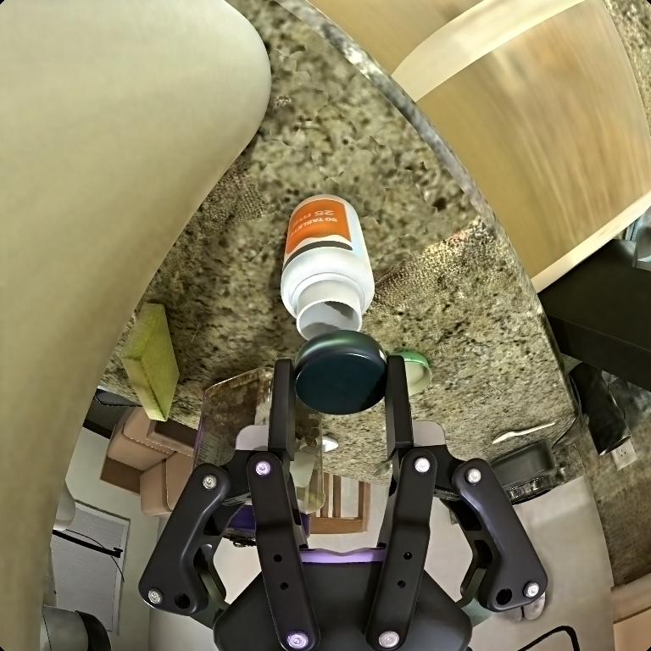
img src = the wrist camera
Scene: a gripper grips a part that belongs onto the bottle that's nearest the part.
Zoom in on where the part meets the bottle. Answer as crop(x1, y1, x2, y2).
crop(270, 250, 410, 390)
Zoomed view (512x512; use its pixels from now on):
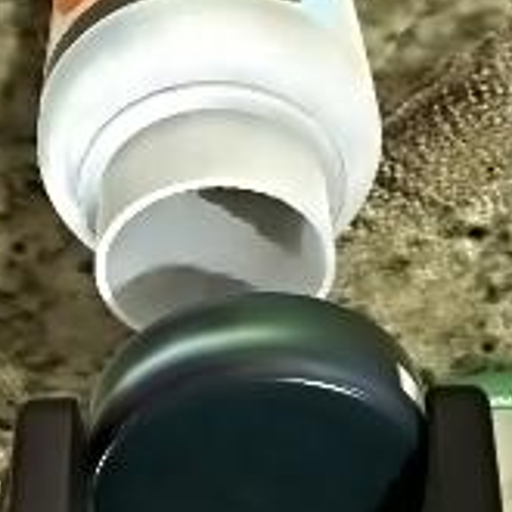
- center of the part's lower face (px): [257, 420]
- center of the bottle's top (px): [215, 270]
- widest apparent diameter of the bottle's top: 242 px
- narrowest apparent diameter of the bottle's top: 170 px
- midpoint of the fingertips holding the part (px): [258, 427]
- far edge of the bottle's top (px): [222, 350]
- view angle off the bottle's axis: 45°
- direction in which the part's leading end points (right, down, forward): [-0.01, -0.61, 0.79]
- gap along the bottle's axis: 22.4 mm
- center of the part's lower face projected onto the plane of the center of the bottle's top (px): [247, 286]
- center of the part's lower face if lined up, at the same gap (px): [222, 406]
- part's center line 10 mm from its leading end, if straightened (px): [262, 489]
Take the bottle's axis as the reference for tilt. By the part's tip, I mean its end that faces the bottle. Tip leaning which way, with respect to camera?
Away from the camera.
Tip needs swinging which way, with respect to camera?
Toward the camera.
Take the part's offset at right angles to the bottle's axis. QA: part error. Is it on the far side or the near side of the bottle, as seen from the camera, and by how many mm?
Far side, 3.3 mm
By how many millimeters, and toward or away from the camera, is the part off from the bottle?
3.3 mm away from the camera.
